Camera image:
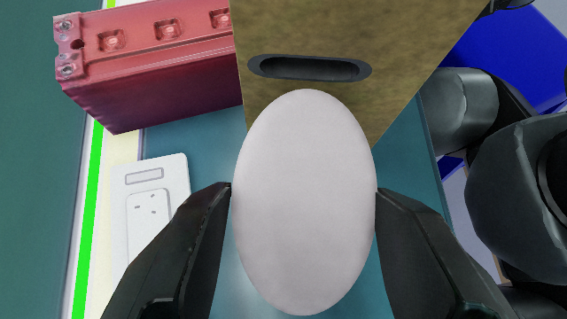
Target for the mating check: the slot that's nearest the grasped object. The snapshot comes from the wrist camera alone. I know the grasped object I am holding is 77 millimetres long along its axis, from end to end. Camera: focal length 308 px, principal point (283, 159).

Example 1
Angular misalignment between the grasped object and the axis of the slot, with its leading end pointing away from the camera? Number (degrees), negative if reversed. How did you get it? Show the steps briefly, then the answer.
If it were straight, the grasped object would be seen about 56° from end-on
It's seen about 69° from end-on
Its back end leans 69 - 56 = 13° further from the camera, so its leading end points nearer to the camera
So: -13

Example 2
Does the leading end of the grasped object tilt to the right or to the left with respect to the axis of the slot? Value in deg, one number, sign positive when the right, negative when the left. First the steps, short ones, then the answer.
Leading end at (309, 89)
50 mm back along its center line: (303, 230)
If it were straight, that would be at (305, 229)
The difference has a component of 2.2 px to the left
At about 3.14 px/mm, that's 2.2 / 3.14 = 0.7 mm
Its back end leans asin(0.7 / 50) = 1° that way, so its leading end points to the right
So: 1
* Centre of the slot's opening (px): (309, 69)
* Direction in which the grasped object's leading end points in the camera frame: [0.05, -0.99, 0.14]
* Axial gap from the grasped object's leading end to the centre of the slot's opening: 8.8 mm
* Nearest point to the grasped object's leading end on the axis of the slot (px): (308, 89)
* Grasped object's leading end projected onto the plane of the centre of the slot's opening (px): (309, 68)
